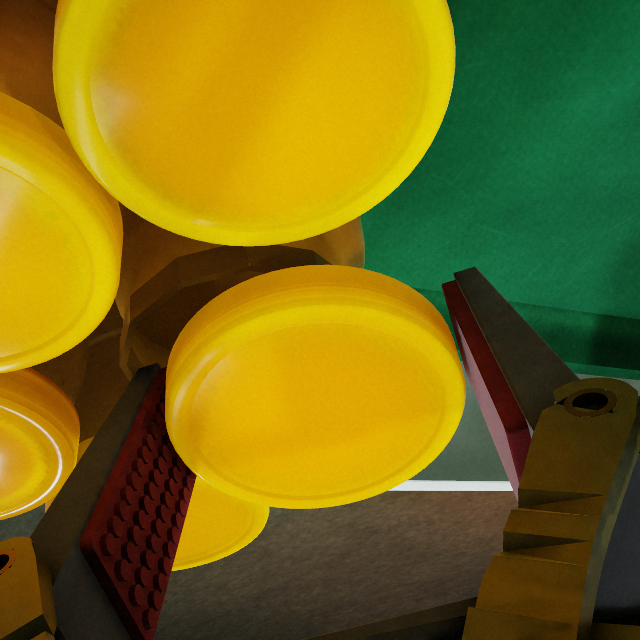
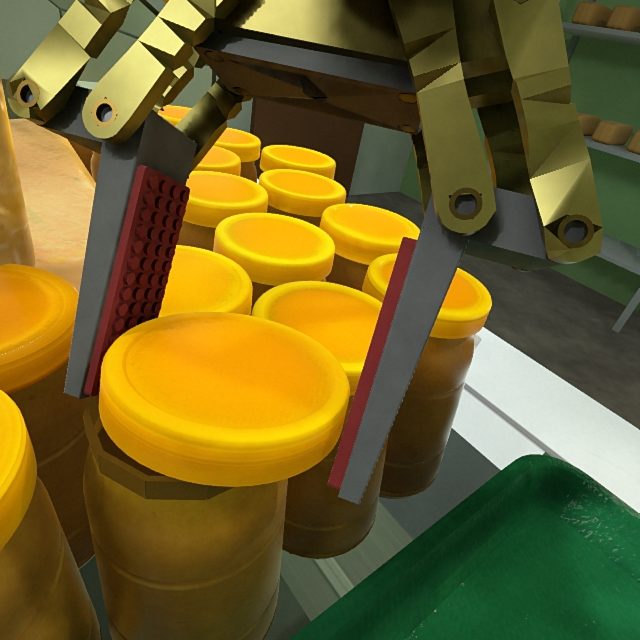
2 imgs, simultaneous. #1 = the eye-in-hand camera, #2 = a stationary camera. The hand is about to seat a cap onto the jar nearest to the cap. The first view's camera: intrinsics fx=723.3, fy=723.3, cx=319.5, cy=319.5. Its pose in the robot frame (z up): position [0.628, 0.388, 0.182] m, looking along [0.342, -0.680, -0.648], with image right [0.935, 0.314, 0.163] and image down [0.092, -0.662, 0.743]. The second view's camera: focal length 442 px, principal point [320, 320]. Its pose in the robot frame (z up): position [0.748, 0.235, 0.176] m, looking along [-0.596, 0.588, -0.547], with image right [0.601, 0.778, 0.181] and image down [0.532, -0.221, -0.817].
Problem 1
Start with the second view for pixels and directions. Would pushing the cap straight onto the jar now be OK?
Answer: Not yet. Tilt the cap's back end 3 degrees left and 9 degrees to the near side, pivoting on its leading end. Shift the cap 10 mm left and 8 mm to the far side. Then push it straight on.
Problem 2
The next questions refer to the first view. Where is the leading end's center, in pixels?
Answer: [313, 382]
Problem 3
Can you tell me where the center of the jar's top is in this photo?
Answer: [247, 356]
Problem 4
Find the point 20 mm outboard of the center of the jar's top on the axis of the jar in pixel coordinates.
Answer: [258, 436]
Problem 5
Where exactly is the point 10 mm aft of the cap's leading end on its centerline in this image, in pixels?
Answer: [318, 419]
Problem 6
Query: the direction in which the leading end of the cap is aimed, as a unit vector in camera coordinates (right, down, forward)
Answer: [-0.10, -0.64, 0.76]
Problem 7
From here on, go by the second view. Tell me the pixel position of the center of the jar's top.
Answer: [191, 400]
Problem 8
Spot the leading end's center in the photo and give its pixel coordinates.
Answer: [229, 396]
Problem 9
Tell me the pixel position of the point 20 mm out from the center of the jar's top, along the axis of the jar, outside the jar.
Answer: [193, 342]
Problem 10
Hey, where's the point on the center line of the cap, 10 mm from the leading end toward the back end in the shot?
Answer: [234, 363]
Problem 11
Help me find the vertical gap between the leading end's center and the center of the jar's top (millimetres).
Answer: 10 mm
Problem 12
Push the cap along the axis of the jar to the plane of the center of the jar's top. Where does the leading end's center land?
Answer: [226, 423]
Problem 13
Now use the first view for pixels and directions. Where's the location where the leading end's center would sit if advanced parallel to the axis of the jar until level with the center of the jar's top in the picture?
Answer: [306, 346]
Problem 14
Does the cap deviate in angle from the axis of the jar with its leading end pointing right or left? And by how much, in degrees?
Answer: Right, 3 degrees
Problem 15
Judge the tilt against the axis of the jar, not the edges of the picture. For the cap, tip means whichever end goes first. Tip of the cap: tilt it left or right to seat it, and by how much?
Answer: Left by 3°
